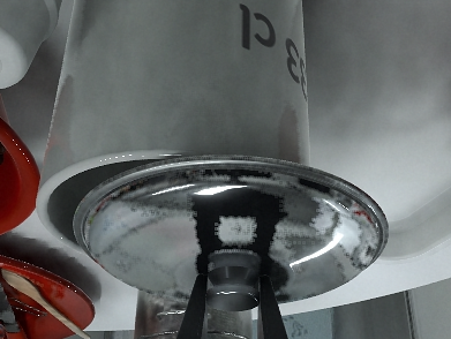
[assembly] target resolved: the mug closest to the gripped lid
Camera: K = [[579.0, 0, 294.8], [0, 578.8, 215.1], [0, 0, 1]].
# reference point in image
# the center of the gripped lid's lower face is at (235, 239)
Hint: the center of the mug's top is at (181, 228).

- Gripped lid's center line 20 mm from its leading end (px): (232, 301)
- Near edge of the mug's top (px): (176, 154)
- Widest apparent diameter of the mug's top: 276 px
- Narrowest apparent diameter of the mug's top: 121 px
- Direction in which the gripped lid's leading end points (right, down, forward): [-0.02, -0.88, 0.48]
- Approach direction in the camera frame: [-0.05, -0.89, 0.46]
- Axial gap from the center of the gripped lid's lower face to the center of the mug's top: 2.0 mm
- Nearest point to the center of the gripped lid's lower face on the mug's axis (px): (181, 234)
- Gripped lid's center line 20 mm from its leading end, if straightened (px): (235, 301)
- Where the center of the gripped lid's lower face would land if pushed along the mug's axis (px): (234, 234)
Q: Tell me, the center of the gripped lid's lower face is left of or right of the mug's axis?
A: Right
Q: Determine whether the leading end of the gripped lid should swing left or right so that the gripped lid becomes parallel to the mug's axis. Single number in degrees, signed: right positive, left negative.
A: -2
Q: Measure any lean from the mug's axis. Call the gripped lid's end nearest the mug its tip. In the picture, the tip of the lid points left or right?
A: right
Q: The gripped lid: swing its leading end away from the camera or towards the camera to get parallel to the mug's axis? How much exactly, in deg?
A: Towards, 1 degree
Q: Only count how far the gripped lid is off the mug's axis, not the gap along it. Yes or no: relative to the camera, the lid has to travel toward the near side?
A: Yes
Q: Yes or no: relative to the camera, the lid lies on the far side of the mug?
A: Yes
